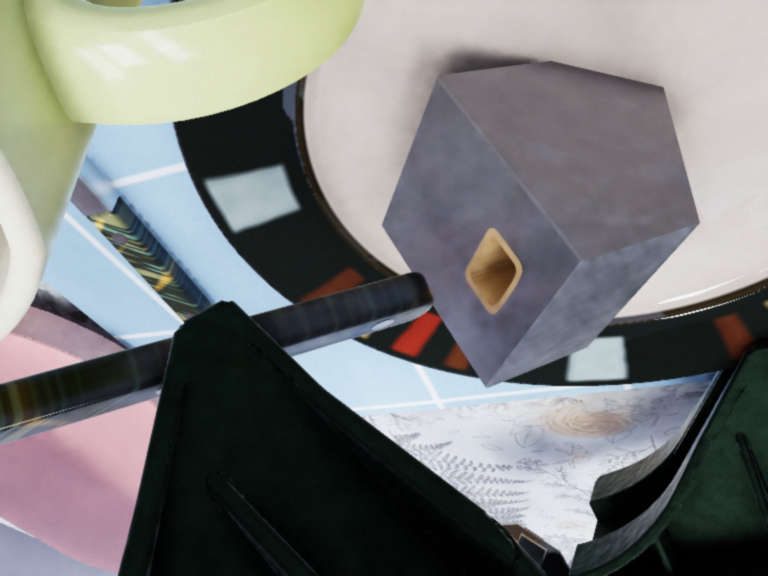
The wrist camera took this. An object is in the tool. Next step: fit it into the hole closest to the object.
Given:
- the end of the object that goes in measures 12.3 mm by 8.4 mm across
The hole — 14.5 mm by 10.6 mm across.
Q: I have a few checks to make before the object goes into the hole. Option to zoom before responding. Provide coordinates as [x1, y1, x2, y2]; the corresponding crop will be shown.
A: [210, 150, 550, 490]
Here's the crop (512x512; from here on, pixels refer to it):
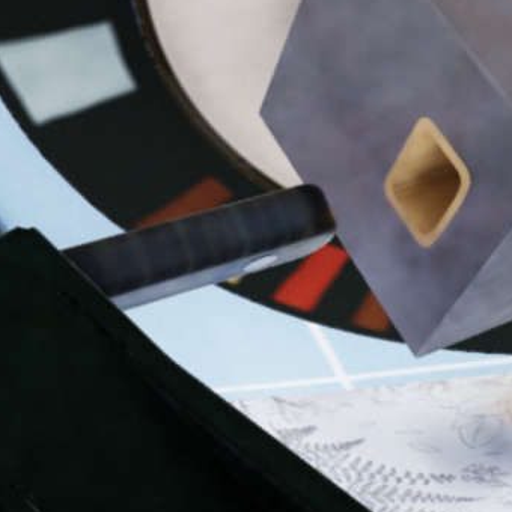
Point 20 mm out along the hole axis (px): [310, 220]
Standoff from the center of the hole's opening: 9 mm

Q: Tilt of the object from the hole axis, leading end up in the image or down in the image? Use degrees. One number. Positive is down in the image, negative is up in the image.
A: 1.0

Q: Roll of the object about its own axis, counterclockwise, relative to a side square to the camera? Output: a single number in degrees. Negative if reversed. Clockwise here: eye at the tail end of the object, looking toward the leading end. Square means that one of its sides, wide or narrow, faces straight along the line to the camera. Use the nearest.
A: 16.2

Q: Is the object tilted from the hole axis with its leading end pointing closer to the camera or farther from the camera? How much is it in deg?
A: Closer, 3.5 degrees

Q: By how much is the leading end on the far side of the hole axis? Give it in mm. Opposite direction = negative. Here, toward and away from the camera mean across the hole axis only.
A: 13

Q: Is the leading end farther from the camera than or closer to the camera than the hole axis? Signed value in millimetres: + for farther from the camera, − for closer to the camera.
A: 13
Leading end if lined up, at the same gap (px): [373, 201]
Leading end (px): [325, 214]
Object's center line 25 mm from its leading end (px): [174, 258]

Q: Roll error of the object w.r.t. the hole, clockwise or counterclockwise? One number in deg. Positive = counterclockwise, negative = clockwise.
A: -12.5

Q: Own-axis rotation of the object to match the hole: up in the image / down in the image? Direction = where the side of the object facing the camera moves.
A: Up
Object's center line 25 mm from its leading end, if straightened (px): [178, 260]
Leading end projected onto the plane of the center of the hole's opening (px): [375, 199]
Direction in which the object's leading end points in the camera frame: [0.88, -0.24, 0.41]
